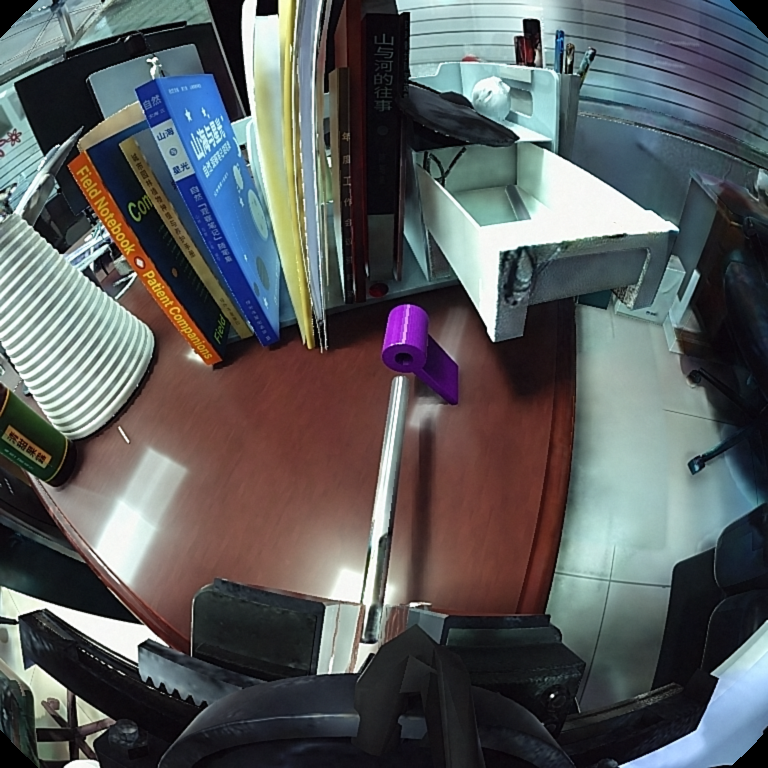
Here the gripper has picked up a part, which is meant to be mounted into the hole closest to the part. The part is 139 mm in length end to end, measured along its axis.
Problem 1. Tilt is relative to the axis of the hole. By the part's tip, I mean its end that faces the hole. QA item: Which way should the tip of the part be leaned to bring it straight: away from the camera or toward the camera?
The tip should be leaned 2° toward the camera.

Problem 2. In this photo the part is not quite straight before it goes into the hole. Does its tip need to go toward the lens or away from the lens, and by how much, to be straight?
Toward the lens, 2°

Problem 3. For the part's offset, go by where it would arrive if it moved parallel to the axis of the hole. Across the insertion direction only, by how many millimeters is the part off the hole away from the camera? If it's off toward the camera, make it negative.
+4.0 mm

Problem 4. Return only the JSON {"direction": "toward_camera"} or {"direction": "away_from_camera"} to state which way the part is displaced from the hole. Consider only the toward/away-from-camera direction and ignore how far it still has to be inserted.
{"direction": "away_from_camera"}

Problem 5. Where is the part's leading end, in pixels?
(401, 379)

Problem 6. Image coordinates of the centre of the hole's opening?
(403, 359)

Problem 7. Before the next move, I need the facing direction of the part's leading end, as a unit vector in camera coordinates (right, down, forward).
[0.12, -0.78, 0.62]

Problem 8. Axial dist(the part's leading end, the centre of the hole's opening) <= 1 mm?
No

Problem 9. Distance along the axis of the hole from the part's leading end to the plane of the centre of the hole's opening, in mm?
11.7 mm

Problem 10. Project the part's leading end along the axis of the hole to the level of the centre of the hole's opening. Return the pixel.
(403, 363)

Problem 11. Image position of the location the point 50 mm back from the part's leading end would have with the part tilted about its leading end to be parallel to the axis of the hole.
(390, 459)
